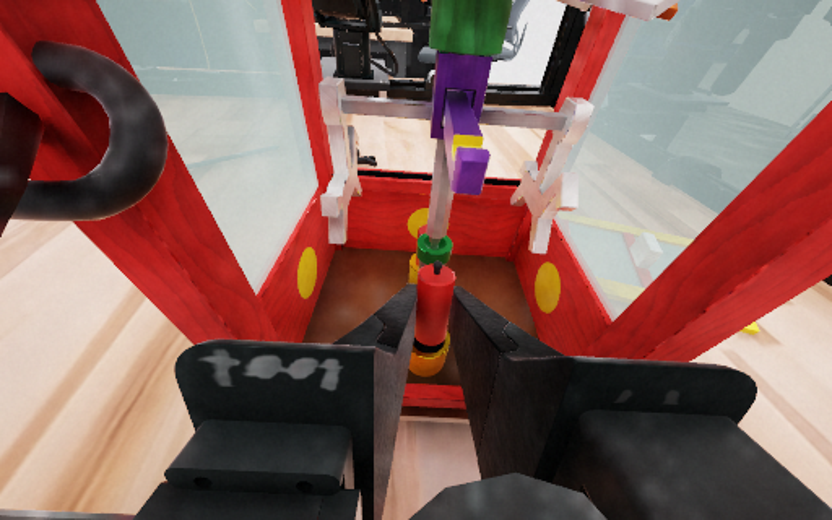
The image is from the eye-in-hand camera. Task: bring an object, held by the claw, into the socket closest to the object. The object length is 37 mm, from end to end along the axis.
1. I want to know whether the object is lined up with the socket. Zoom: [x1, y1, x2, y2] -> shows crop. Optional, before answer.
[360, 220, 530, 390]
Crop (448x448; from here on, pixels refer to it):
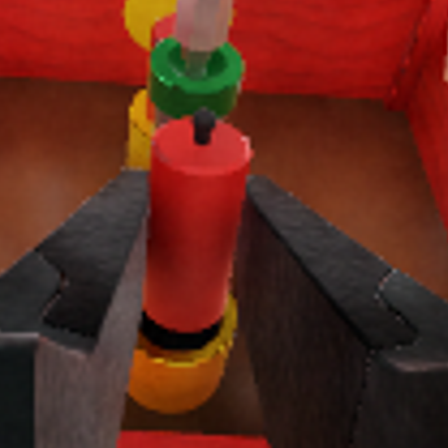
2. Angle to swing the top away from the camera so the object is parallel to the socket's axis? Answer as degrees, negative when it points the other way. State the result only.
-12
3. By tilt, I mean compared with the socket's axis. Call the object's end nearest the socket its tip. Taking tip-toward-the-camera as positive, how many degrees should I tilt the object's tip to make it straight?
-12 degrees
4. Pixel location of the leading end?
(182, 300)
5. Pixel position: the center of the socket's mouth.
(177, 308)
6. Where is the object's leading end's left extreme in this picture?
(140, 293)
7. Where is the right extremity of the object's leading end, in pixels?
(225, 307)
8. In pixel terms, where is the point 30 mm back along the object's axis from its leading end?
(200, 152)
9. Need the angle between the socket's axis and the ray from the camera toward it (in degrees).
31°
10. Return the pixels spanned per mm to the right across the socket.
6.0
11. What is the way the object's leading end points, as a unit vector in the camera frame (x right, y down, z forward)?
[-0.06, 0.85, 0.53]
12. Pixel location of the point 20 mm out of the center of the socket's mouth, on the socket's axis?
(189, 239)
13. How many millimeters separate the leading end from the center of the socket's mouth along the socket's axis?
4 mm
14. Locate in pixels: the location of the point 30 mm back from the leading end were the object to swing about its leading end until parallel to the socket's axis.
(203, 183)
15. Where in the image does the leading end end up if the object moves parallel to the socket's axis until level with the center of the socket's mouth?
(180, 314)
